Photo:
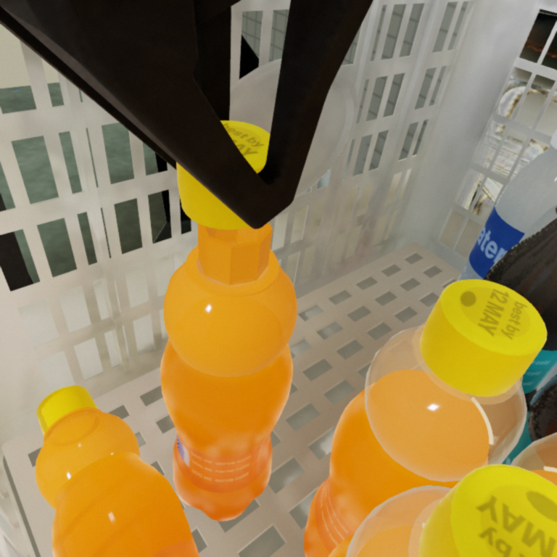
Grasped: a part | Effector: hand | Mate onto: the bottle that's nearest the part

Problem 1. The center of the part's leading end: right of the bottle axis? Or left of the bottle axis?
Left

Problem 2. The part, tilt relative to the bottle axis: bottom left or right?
Right

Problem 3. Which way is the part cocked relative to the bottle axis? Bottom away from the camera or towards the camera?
Away

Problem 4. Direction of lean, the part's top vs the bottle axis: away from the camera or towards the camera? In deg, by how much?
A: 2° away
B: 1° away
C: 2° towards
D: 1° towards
C

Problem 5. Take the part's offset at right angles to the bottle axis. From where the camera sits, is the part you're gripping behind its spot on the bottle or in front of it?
In front

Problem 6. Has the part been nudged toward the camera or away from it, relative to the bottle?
Toward it
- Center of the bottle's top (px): [235, 224]
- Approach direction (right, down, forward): [-0.11, 0.74, 0.66]
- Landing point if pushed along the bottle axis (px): [227, 226]
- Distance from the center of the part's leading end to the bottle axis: 3 mm
